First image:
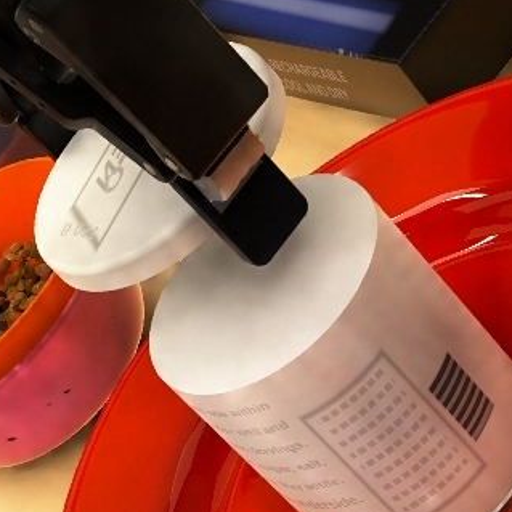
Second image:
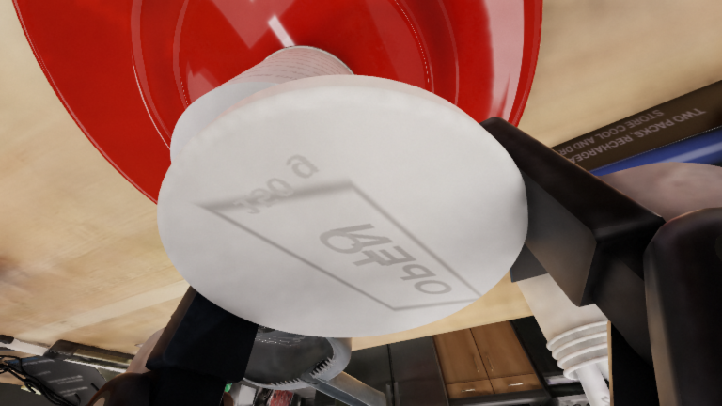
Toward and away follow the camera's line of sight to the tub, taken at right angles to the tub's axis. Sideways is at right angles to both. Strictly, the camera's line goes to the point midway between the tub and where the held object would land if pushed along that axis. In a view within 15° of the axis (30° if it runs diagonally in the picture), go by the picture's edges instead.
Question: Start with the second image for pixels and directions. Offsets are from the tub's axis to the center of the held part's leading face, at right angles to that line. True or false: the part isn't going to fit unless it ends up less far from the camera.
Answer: False
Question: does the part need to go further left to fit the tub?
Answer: yes
